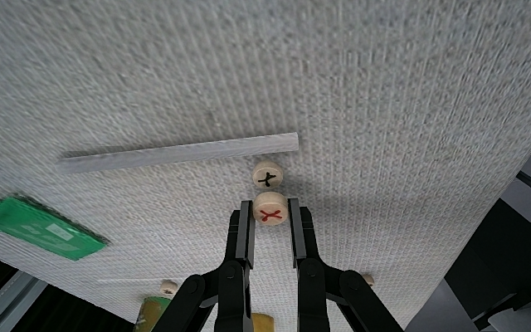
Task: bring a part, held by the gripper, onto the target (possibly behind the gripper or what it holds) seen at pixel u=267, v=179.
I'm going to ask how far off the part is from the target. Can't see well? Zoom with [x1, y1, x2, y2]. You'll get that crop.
[220, 140, 320, 240]
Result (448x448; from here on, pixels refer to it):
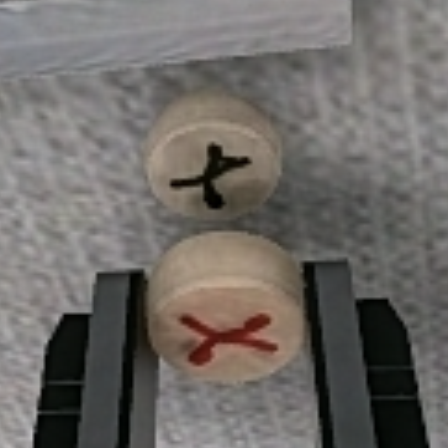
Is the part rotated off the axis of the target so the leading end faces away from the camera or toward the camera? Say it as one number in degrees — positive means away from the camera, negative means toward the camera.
1
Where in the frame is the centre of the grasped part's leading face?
(226, 280)
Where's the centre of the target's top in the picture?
(213, 177)
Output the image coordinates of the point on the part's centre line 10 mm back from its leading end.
(226, 331)
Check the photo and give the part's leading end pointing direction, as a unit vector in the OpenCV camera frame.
[0.02, -0.61, 0.79]
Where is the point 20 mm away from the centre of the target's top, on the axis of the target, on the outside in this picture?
(213, 261)
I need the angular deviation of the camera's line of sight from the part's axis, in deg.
48
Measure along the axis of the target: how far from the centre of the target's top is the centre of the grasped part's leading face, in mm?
23.9 mm
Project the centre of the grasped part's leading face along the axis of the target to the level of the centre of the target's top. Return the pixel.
(225, 177)
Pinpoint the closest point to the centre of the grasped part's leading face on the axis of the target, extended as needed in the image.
(213, 279)
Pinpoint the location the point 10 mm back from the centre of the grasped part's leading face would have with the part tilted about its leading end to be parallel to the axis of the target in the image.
(227, 331)
